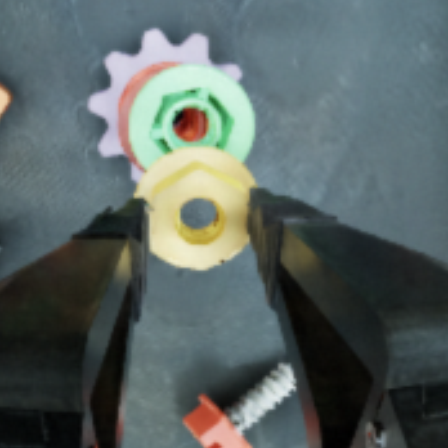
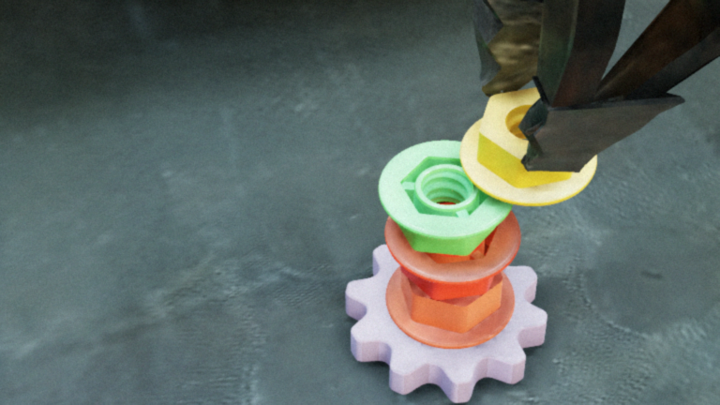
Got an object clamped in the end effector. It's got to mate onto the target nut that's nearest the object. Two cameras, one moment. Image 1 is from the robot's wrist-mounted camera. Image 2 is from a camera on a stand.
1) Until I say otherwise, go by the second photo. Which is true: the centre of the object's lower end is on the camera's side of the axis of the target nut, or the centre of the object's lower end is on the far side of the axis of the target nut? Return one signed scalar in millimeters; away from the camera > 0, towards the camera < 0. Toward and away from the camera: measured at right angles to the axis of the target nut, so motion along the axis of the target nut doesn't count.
7.8

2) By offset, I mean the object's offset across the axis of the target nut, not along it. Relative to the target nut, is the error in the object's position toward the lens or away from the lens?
Away from the lens

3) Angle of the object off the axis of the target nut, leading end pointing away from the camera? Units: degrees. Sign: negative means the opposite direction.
1

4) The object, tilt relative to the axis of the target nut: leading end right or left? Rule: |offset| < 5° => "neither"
neither

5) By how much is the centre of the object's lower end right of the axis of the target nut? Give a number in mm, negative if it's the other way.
19.7
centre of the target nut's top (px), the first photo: (192, 128)
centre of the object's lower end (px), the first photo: (196, 207)
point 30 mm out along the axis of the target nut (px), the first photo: (201, 148)
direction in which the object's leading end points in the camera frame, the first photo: [0.01, -0.19, 0.98]
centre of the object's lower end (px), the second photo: (527, 158)
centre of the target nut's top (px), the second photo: (447, 185)
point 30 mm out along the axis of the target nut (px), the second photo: (451, 96)
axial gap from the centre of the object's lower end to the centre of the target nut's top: 3.9 mm
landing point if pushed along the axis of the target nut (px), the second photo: (526, 169)
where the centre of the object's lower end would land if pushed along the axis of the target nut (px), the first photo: (195, 203)
